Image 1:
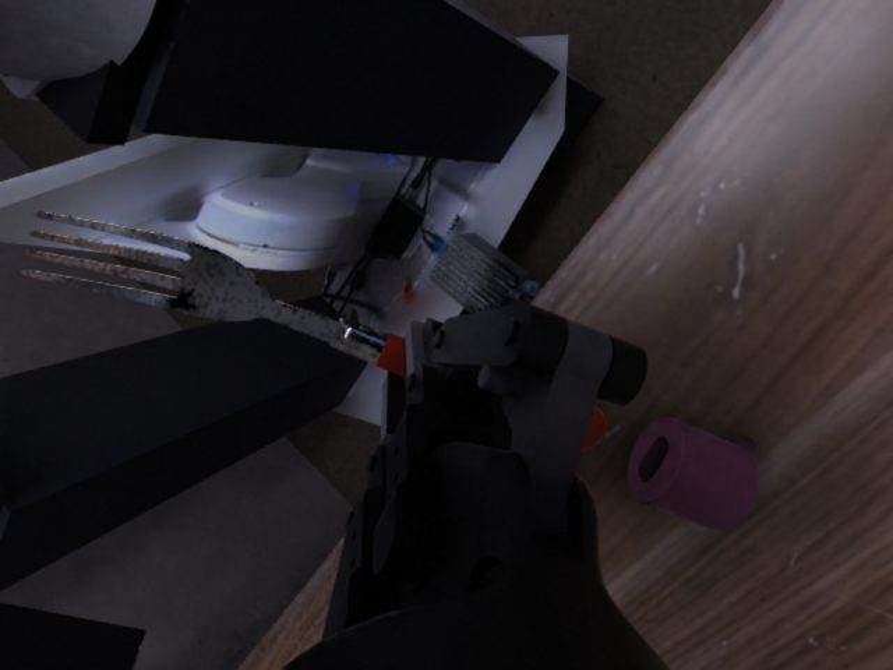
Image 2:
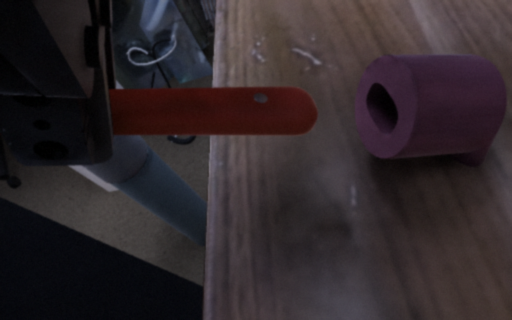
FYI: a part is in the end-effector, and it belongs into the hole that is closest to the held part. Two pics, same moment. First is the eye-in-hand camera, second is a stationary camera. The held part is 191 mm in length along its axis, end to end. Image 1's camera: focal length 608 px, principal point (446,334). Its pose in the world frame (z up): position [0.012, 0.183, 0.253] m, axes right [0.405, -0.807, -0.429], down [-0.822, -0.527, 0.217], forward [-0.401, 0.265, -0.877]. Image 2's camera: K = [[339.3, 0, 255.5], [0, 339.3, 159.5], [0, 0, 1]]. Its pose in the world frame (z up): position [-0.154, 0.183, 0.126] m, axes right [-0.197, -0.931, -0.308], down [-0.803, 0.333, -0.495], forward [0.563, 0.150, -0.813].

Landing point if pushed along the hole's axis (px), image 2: (378,107)
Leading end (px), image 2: (314,110)
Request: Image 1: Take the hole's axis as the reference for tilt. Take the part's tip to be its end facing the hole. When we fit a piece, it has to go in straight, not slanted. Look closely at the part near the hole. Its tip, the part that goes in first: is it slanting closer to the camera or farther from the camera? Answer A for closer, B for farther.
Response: B
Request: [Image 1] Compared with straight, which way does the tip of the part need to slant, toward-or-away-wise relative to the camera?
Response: Toward the camera
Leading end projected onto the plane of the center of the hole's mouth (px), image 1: (654,454)
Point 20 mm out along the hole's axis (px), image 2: (324,110)
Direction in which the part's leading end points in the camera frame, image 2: [0.96, -0.04, 0.27]
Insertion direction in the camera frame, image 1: [0.91, 0.37, 0.16]
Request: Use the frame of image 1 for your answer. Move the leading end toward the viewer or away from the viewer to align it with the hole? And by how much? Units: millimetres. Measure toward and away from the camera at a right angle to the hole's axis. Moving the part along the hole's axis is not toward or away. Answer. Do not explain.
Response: 0.3 mm toward
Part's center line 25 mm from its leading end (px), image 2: (237,110)
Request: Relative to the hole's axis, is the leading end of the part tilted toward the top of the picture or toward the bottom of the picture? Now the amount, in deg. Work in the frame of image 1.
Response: 0.9° up
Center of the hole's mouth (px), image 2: (381,108)
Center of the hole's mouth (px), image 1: (653,459)
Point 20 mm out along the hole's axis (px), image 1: (606,440)
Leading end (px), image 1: (600,433)
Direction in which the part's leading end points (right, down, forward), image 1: [0.91, 0.36, 0.21]
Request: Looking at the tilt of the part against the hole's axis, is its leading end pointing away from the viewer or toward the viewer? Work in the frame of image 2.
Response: Away
